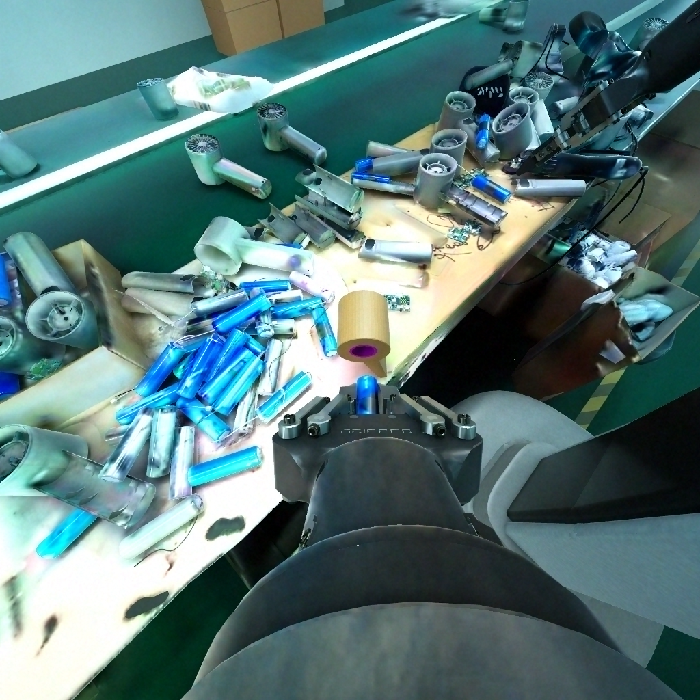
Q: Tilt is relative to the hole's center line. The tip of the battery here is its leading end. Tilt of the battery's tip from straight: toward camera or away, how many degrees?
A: Away, 14.6°
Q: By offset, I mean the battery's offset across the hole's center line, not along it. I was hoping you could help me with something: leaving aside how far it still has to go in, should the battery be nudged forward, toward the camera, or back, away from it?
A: forward
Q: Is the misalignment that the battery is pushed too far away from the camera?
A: Yes
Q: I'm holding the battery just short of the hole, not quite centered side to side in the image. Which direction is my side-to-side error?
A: Rightward.
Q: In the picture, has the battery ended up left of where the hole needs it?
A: No
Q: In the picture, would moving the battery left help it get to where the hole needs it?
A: Yes
